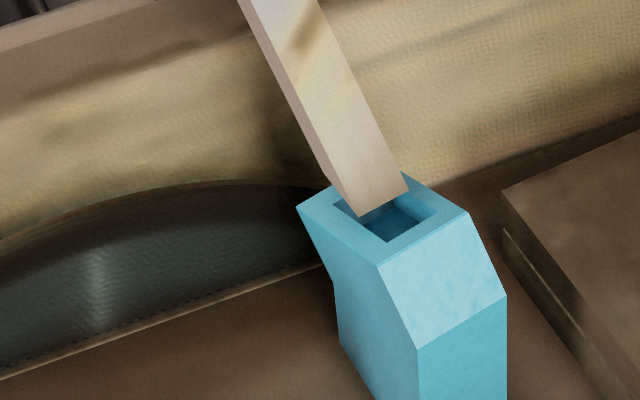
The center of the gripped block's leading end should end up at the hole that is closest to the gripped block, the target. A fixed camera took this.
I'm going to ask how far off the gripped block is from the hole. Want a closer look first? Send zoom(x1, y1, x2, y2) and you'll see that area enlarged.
zoom(200, 0, 530, 330)
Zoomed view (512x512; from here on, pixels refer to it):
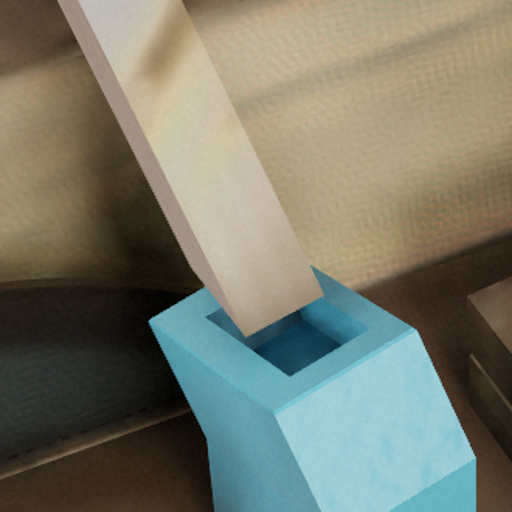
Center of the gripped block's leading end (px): (255, 281)
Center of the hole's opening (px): (285, 322)
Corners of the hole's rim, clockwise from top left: (205, 317), (281, 272), (370, 328), (289, 377)
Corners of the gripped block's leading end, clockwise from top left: (191, 268), (265, 228), (324, 295), (245, 337)
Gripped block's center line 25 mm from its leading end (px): (199, 167)
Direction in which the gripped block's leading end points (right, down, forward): [0.42, 0.83, 0.38]
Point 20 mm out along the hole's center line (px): (240, 230)
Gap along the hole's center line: 4.8 mm
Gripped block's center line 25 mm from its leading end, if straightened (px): (200, 166)
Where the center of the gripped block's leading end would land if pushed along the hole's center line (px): (266, 302)
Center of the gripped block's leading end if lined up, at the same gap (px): (274, 300)
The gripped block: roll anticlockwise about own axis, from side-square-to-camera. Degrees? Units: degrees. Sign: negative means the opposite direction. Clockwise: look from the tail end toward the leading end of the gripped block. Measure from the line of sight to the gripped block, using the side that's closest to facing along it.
5
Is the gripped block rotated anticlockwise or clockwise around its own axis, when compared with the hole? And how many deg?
7° clockwise
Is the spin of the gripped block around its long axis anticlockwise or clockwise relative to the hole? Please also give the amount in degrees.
7° clockwise
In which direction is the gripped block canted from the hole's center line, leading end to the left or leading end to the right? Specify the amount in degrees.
1° right
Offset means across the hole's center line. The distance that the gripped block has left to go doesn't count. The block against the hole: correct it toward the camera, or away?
toward the camera
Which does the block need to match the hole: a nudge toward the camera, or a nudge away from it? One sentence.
It needs a nudge toward the camera.
